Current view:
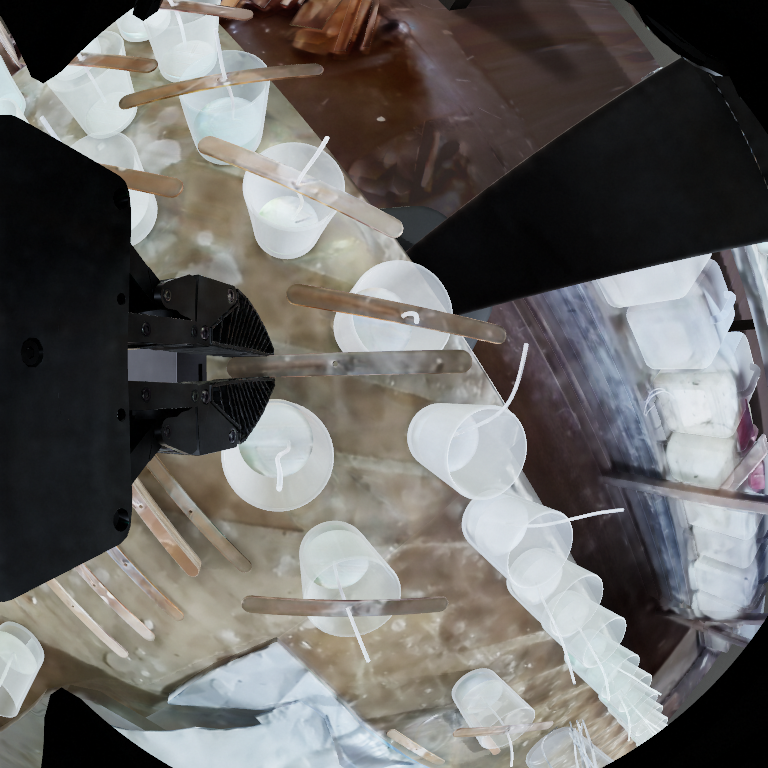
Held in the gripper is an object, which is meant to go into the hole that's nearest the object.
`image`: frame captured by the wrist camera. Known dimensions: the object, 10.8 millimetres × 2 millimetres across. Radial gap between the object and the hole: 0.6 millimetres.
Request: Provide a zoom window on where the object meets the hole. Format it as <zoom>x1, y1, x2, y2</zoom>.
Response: <zoom>150, 310, 290, 450</zoom>
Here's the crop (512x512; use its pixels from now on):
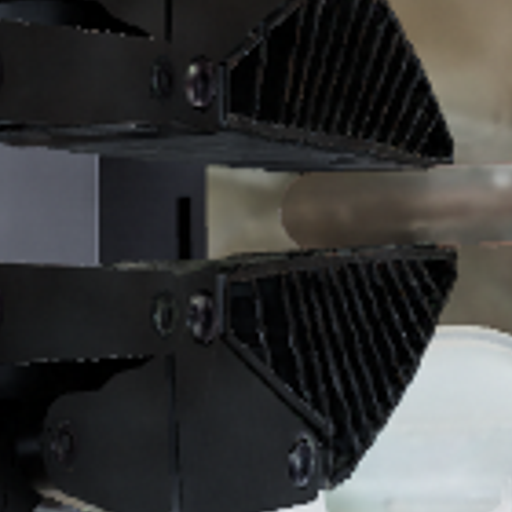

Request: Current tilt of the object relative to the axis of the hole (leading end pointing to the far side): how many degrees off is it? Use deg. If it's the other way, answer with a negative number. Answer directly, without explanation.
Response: -7

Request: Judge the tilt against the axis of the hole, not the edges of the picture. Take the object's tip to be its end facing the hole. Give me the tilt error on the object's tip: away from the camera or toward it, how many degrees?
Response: Toward the camera, 7°

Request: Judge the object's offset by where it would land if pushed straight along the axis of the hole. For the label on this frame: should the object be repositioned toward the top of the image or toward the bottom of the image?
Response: Bottom

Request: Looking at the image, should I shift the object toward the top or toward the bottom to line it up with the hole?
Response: Shift it toward the bottom of the image.

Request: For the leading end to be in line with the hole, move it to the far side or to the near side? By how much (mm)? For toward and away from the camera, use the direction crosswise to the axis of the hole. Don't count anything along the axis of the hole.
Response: 1.6 mm to the near side

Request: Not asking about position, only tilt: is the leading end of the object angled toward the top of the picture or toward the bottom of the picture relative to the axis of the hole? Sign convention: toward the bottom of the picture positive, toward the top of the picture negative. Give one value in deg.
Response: 1
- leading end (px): [281, 212]
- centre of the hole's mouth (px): [184, 237]
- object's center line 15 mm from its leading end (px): [378, 208]
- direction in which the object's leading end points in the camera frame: [-0.99, 0.02, 0.10]
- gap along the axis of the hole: 16.5 mm
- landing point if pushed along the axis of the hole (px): [191, 214]
